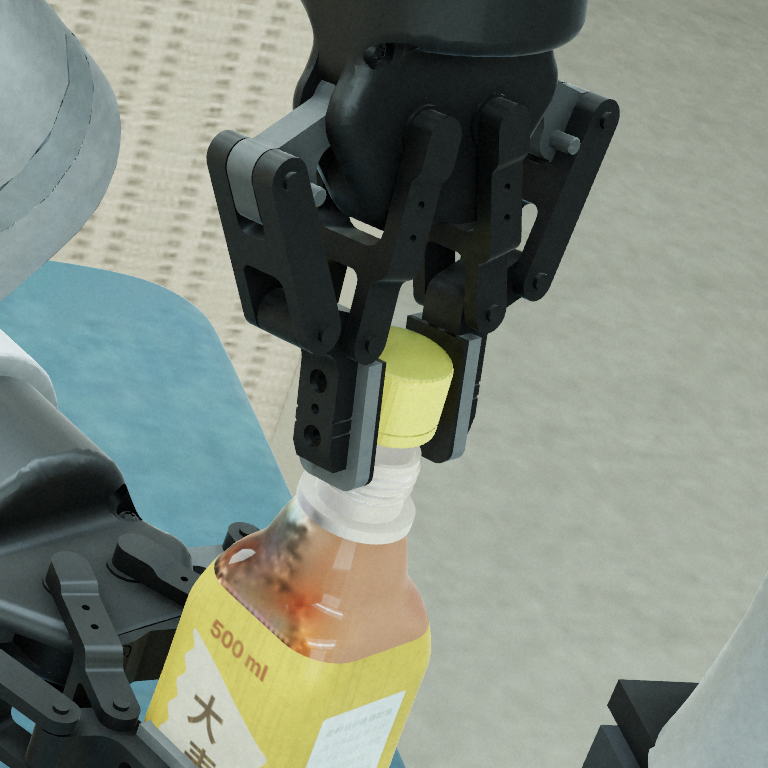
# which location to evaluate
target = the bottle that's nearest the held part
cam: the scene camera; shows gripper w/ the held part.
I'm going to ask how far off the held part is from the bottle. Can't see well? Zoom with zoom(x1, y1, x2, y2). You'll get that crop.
zoom(290, 310, 470, 490)
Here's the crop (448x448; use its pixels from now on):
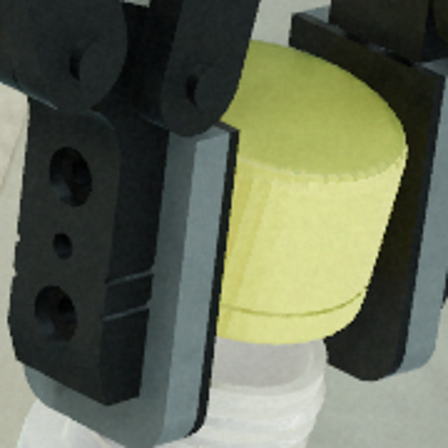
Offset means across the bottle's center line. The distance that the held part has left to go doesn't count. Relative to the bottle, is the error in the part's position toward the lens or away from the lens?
Away from the lens
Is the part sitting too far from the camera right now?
Yes
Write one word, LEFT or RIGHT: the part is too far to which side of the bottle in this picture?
LEFT
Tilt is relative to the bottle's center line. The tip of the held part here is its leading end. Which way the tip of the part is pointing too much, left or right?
It points too much to the right.
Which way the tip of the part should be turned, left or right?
It should be turned to the left.
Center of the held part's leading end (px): [224, 268]
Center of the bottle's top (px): [219, 328]
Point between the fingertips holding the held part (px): [233, 328]
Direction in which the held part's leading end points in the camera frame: [-0.26, 0.83, 0.49]
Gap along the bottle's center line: 7 mm
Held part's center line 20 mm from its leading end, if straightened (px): [279, 118]
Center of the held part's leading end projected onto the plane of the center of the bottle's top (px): [206, 318]
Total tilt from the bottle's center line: 3°
